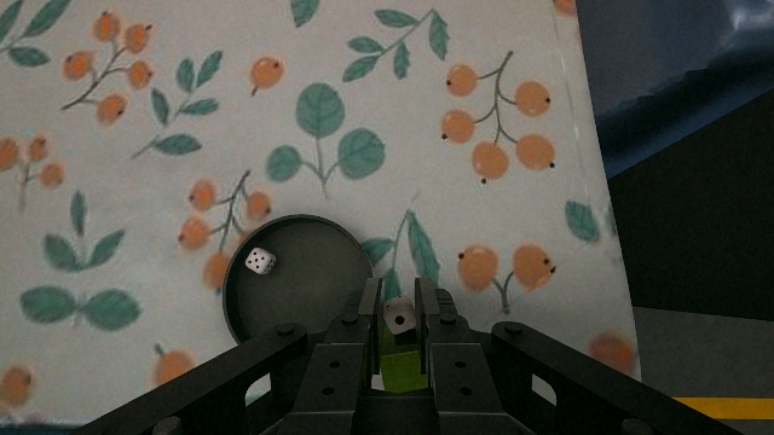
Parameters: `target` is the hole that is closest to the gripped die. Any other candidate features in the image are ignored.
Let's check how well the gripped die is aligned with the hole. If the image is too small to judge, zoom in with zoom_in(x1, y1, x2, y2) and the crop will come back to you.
zoom_in(340, 240, 470, 370)
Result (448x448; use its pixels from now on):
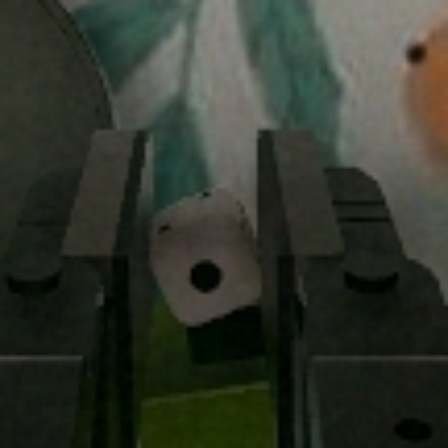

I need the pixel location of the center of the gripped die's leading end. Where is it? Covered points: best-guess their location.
[226, 298]

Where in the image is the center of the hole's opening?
[241, 332]

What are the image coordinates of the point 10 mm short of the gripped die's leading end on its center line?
[192, 226]

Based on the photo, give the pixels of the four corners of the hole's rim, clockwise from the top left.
[186, 315], [292, 299], [301, 350], [185, 367]

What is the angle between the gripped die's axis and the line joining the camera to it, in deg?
66 degrees

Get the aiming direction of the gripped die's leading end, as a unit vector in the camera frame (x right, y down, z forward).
[0.41, 0.90, 0.13]

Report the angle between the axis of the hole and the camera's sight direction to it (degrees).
64 degrees

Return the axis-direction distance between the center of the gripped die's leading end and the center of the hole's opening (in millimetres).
5.6 mm

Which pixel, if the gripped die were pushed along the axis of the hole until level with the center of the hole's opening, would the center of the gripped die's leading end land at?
[233, 341]

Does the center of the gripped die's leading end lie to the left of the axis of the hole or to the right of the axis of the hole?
Left

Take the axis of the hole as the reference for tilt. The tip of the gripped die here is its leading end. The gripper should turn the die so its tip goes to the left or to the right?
So the tip goes to the left.

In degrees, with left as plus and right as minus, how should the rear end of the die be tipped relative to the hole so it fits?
-15°

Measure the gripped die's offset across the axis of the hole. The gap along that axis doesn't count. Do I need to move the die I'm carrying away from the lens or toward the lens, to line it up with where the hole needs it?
I need to move it away from the lens.

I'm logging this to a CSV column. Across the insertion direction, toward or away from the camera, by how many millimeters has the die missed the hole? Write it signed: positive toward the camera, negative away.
2.0
